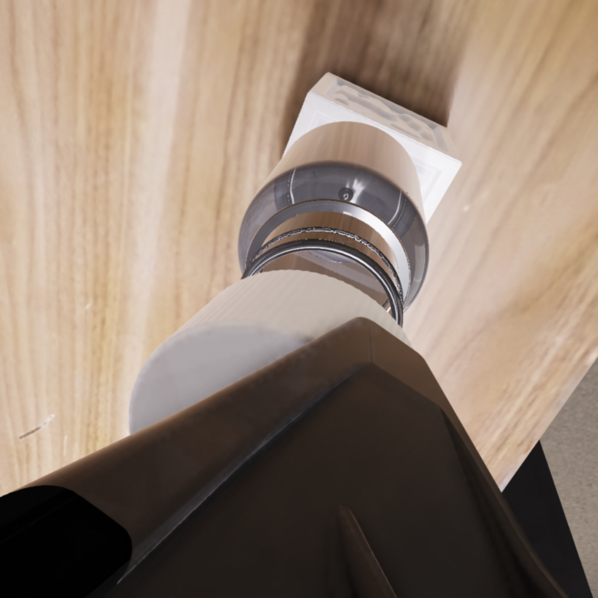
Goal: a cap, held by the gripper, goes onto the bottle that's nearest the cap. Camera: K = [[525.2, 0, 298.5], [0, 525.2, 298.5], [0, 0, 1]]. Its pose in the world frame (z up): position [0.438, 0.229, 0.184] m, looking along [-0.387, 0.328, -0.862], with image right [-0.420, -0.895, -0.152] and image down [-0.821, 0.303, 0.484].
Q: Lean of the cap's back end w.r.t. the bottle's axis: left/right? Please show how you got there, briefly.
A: Leading end at (300, 384)
10 mm back along its center line: (280, 421)
If it were straight, that would be at (289, 429)
The difference has a component of 10.9 px left
At about 7.29 px/mm, that's 10.9 / 7.29 = 1.5 mm
Its back end leans asin(1.5 / 10) = 9° that way, so its leading end points right
Final answer: Left
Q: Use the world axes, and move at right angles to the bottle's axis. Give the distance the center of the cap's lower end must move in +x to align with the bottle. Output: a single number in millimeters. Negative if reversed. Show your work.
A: Move right ≈ 0.1 mm, along [-0.58, -0.81, 0.00]
Move away from the camera ≈ 2.5 mm, along [-0.81, 0.58, 0.00]
x: 0.1 × -0.58 + 2.5 × -0.81 = -2.1 mm
Final answer: -2.1
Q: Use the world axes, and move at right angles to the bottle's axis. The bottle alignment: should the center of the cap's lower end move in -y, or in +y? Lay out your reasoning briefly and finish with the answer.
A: Move right ≈ 0.1 mm, along [-0.58, -0.81, 0.00]
Move away from the camera ≈ 2.5 mm, along [-0.81, 0.58, 0.00]
y: 0.1 × -0.81 + 2.5 × 0.58 = 1.4 mm
Final answer: +y
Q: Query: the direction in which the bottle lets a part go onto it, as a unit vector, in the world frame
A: [0.00, 0.00, -1.00]
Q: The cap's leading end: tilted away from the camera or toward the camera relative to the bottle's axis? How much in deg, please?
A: Away, 6 degrees
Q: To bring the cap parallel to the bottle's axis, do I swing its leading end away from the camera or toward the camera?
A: Toward
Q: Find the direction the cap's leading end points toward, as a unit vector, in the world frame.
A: [-0.16, -0.06, -0.98]
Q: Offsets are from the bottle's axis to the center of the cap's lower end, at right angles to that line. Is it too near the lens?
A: Yes
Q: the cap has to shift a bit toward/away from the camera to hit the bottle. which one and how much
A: away, 2.5 mm
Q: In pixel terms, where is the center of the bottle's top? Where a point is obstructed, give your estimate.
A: (316, 320)
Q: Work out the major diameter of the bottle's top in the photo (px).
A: 172 px
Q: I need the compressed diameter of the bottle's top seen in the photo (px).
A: 145 px
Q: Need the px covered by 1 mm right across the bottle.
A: 5.2
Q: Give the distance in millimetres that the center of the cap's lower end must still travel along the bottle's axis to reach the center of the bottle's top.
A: 22.9 mm
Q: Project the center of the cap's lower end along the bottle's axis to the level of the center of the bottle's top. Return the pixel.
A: (318, 309)
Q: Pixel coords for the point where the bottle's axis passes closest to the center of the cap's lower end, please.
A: (297, 396)
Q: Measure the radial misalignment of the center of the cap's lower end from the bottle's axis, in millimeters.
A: 2.5 mm
